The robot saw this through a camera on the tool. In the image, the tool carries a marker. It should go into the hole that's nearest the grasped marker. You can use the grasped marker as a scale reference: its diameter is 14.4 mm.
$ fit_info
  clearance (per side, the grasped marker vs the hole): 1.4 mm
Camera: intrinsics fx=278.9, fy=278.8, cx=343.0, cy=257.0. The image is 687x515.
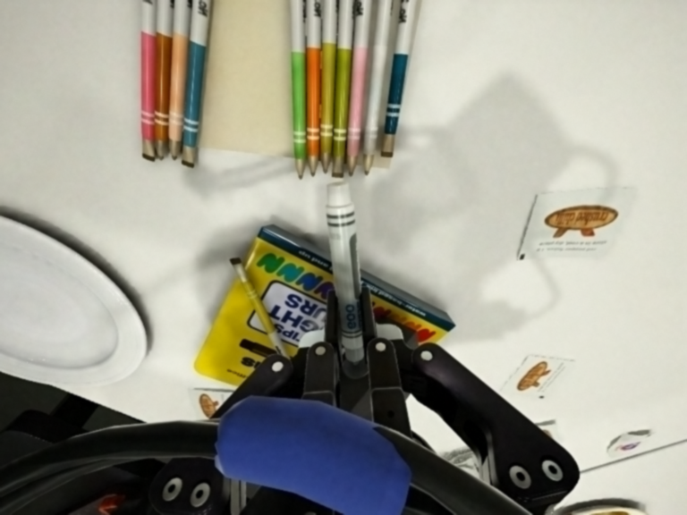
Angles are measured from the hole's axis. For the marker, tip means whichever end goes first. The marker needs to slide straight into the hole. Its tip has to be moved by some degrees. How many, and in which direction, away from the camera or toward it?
7 degrees, away from the camera.
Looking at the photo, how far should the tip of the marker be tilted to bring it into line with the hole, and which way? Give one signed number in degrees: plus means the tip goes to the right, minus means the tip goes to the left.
7°
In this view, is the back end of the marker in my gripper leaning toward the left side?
No
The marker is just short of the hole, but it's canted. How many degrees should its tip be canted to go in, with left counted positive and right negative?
-7°
